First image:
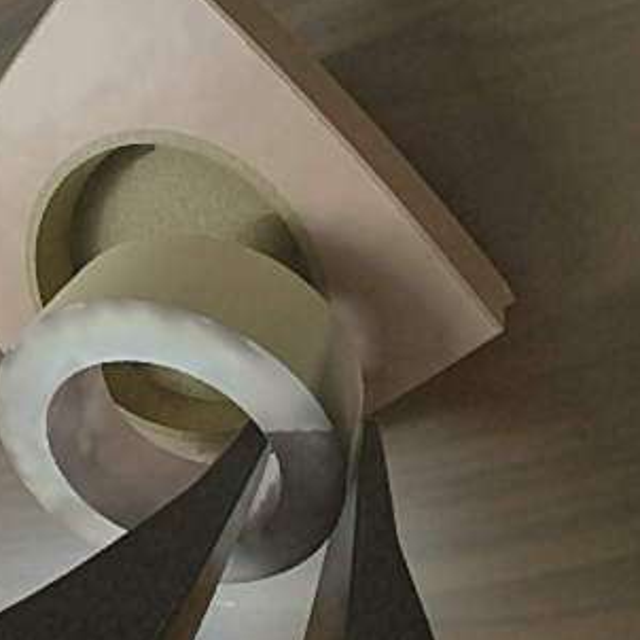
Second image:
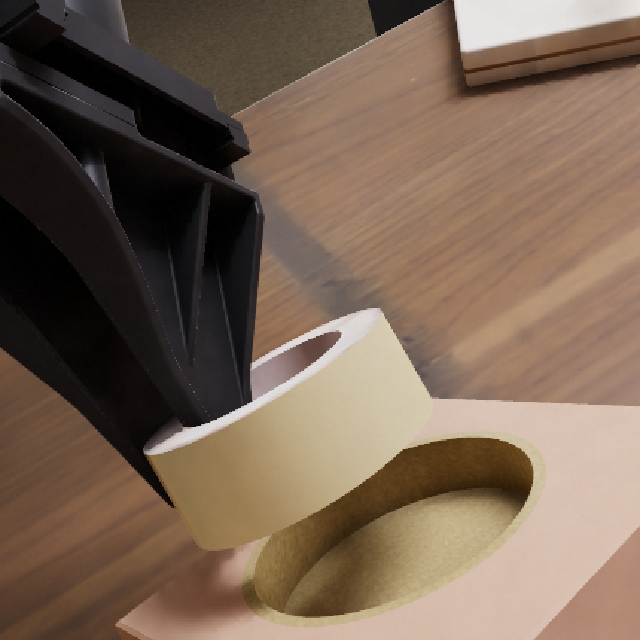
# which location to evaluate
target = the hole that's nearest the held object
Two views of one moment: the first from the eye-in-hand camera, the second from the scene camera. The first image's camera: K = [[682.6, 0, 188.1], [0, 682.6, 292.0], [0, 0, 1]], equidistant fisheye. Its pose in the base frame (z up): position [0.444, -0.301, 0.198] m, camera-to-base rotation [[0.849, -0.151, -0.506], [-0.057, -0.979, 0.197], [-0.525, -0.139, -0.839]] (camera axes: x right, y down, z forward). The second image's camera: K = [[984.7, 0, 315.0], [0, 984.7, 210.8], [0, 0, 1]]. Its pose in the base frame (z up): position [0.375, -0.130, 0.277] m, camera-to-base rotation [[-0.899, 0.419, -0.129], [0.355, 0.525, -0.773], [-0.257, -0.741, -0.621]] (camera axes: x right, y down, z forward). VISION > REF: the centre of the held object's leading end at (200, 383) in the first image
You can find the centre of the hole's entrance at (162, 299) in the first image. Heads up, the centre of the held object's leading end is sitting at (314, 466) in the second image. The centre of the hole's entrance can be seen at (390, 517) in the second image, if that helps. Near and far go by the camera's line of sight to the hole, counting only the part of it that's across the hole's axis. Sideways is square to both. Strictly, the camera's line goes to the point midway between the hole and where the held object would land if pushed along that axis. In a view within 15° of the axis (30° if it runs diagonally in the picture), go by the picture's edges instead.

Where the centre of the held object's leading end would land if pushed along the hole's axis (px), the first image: (225, 352)
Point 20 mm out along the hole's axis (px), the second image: (358, 445)
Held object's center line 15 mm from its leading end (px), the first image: (177, 427)
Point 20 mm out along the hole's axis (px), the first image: (119, 337)
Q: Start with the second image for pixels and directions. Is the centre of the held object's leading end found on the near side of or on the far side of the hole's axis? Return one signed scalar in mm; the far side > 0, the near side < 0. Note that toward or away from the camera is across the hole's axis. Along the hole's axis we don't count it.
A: 14.8
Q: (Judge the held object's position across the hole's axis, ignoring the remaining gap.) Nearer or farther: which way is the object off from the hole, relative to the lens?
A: Farther
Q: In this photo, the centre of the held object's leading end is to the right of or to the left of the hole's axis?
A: Left
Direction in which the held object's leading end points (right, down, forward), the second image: [0.49, 0.87, 0.04]
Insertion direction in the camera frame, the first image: [0.42, -0.39, 0.82]
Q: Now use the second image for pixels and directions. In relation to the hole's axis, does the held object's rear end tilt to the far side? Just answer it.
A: Yes
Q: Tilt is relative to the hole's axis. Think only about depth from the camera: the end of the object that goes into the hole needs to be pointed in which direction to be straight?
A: Away from the camera
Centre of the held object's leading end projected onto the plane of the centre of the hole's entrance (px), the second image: (336, 515)
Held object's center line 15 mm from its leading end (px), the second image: (285, 415)
